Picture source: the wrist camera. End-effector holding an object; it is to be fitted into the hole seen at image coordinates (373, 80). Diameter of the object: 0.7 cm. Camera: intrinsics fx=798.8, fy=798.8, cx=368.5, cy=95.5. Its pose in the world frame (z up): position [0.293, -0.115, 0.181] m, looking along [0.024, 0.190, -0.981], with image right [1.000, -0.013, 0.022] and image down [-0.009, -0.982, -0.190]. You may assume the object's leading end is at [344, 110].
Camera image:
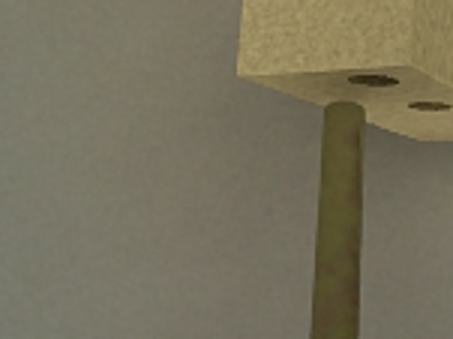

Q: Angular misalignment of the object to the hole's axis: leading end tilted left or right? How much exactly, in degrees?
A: 1 degree left
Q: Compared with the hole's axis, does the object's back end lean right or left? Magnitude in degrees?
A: 1 degree right
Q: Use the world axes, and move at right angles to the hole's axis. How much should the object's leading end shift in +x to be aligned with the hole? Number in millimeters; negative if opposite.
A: 4.4
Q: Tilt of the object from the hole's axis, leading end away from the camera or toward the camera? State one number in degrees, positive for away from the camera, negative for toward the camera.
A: 19
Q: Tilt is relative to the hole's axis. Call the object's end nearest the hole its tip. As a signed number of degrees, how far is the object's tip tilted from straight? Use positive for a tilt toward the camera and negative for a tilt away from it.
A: -19°
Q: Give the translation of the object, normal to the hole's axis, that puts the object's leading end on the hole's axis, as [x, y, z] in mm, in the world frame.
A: [4.4, -0.3, 8.7]
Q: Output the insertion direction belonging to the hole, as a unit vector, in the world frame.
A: [0.07, 1.00, 0.00]
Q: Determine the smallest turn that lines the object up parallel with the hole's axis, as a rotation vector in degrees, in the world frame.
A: [19, -1, -1]
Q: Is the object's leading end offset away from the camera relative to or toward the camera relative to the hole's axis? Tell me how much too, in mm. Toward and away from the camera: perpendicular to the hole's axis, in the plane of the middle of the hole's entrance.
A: Can't tell exactly from this view: somewhere between 2.0 mm away and 12.0 mm away. A closer look or another angle would help.
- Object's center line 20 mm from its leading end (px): [339, 224]
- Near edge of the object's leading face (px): [344, 99]
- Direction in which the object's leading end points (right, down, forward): [0.02, -0.87, 0.49]
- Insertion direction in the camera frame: [0.05, -0.98, 0.19]
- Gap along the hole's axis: 3.4 mm
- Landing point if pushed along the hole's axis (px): [345, 90]
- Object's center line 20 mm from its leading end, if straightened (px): [337, 231]
